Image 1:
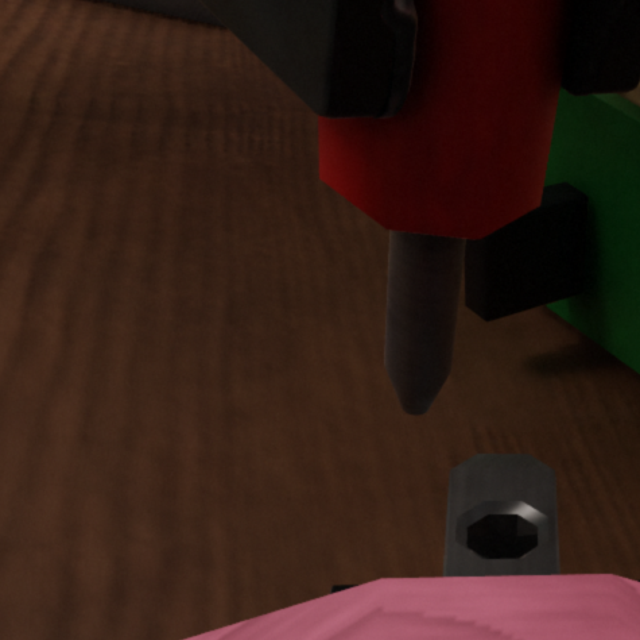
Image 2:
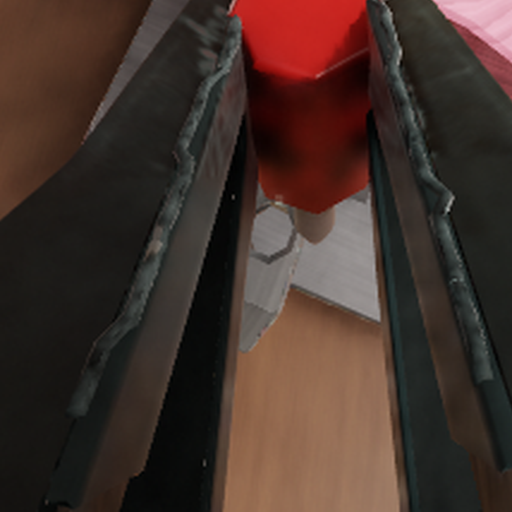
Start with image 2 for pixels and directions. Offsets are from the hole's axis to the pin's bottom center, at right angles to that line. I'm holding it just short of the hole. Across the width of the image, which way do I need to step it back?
To the left.

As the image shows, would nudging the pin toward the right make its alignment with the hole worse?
Yes

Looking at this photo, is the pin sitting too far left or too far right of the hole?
It's sitting too far right.

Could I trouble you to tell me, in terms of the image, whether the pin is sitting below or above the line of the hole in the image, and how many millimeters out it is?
Below, 2.1 mm

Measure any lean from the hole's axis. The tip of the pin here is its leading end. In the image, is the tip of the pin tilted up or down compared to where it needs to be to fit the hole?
down
